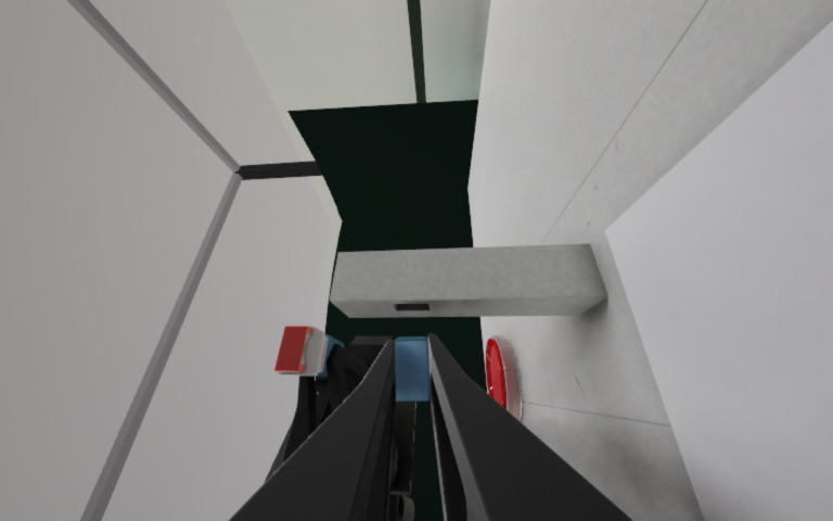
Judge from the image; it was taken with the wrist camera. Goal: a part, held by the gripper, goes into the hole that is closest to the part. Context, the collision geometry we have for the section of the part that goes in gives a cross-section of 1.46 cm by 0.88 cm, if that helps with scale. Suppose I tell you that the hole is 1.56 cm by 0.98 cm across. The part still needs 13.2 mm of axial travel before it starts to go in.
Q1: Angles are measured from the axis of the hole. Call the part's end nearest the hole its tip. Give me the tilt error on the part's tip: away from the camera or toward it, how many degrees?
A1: Toward the camera, 17°
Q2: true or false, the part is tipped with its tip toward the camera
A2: true
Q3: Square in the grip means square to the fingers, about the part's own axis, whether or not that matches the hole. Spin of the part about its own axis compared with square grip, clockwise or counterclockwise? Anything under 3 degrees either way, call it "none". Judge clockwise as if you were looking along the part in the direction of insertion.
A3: Counterclockwise
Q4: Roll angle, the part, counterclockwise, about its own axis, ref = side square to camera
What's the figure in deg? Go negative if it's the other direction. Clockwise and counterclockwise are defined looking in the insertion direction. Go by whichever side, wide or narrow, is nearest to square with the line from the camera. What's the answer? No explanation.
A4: 6
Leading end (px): (411, 337)
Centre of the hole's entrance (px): (411, 307)
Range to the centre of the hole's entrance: 11.7 cm
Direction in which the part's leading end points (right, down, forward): [-0.03, -0.98, 0.20]
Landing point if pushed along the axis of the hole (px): (411, 307)
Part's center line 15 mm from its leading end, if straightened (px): (410, 376)
